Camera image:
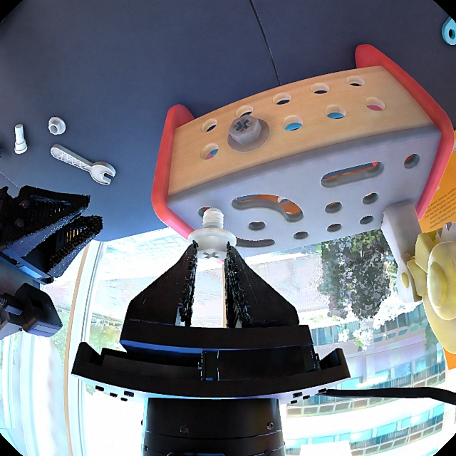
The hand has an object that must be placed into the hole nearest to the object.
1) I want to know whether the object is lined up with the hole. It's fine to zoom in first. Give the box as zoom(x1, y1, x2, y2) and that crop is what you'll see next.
zoom(160, 160, 270, 270)
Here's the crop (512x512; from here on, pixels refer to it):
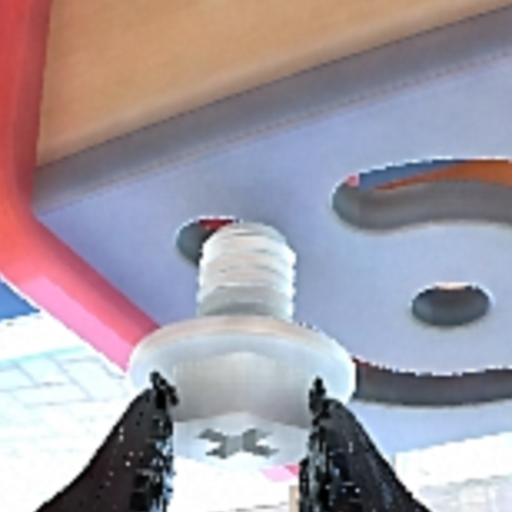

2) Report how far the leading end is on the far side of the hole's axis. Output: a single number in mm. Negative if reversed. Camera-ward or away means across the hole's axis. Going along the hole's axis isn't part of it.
-10.5

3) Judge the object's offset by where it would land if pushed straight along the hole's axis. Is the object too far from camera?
No
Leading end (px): (246, 244)
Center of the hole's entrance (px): (220, 245)
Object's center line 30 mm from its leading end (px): (237, 412)
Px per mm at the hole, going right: 5.7
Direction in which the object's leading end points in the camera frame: [0.01, -0.86, 0.51]
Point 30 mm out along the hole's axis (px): (209, 399)
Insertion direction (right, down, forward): [0.01, -0.86, 0.52]
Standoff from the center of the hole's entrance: 6.8 mm
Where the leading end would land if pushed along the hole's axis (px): (247, 211)
